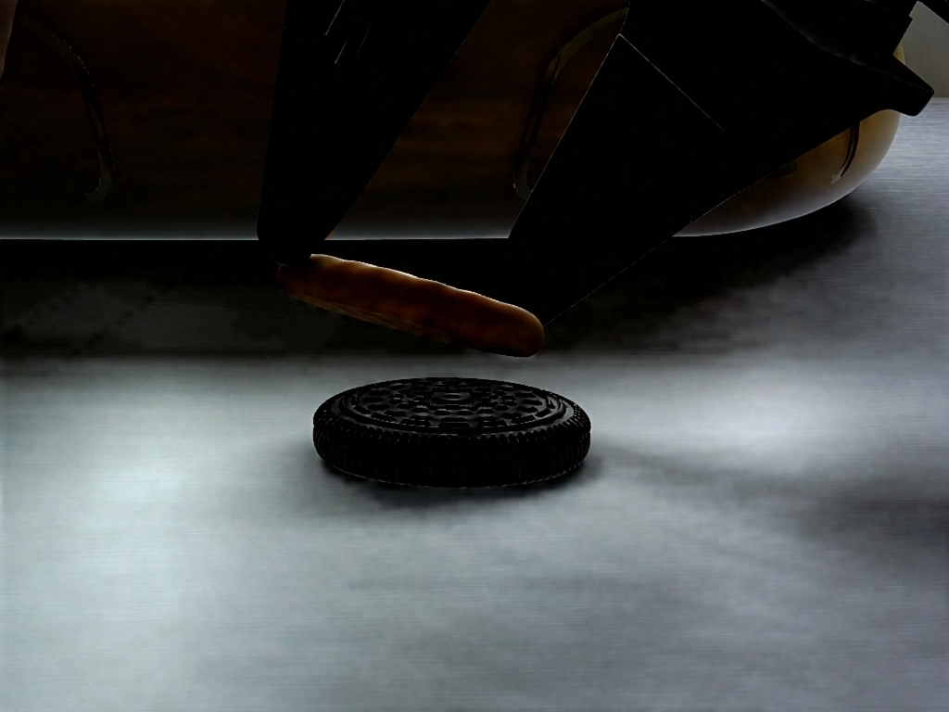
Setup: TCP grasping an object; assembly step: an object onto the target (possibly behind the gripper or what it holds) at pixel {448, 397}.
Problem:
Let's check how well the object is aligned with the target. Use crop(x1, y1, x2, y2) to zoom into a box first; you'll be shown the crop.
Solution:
crop(170, 130, 740, 700)
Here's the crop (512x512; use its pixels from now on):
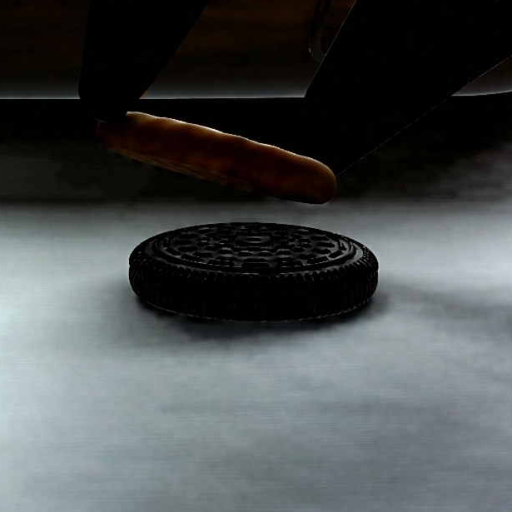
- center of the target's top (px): [250, 240]
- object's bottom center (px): [212, 176]
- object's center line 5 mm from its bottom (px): [220, 149]
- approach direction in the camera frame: [-0.02, 0.98, 0.22]
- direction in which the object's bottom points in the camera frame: [-0.26, 0.97, -0.05]
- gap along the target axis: 9.1 mm
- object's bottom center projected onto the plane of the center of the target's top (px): [212, 226]
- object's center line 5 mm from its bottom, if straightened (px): [213, 149]
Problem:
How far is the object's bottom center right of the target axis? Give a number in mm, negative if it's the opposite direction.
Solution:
-6.9
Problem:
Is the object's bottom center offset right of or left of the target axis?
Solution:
left
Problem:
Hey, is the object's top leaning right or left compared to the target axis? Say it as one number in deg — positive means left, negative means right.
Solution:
-14.1
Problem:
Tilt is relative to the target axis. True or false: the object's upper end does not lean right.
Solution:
false
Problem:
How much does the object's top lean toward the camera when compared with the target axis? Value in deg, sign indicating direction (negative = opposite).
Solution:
-15.1
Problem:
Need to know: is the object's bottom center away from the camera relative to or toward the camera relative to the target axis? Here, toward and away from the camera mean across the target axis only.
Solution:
away
